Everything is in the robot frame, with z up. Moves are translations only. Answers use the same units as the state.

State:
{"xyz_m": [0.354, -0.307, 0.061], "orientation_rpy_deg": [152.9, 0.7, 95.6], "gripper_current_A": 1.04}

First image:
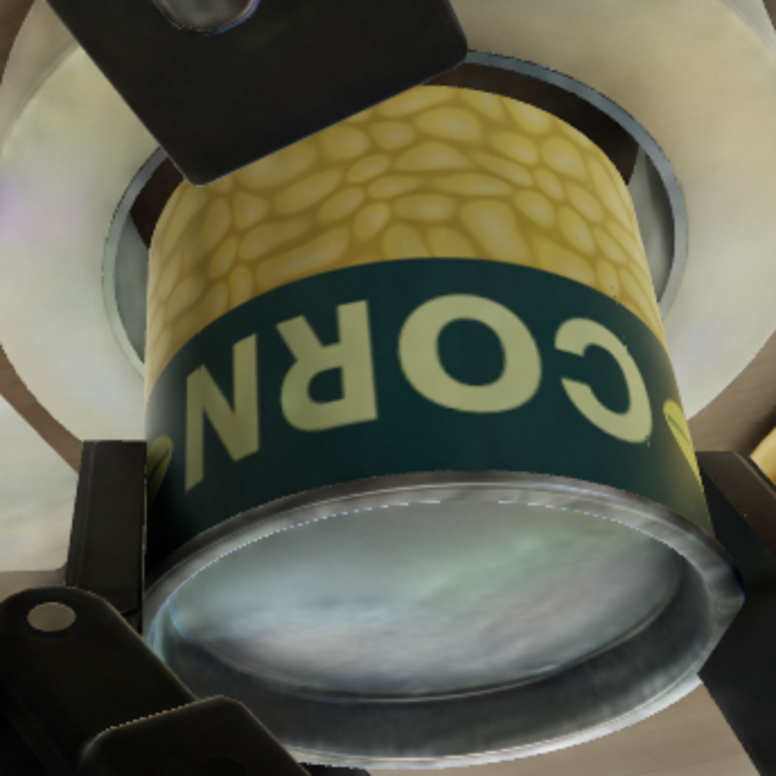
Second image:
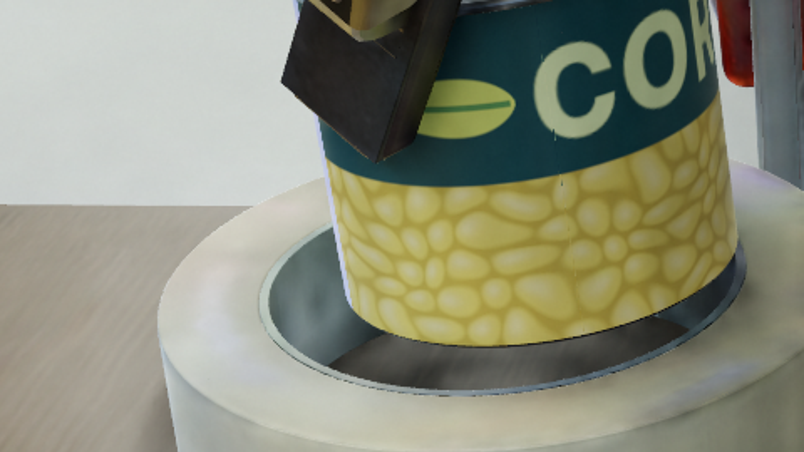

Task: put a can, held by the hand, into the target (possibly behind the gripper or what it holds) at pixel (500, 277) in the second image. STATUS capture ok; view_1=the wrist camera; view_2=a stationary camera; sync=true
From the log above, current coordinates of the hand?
[0.354, -0.307, 0.061]
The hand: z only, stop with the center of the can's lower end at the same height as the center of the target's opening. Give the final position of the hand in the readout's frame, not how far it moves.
[0.354, -0.307, 0.057]
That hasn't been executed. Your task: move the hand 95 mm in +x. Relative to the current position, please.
[0.095, 0.000, 0.000]
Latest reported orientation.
[152.9, 0.7, 95.6]
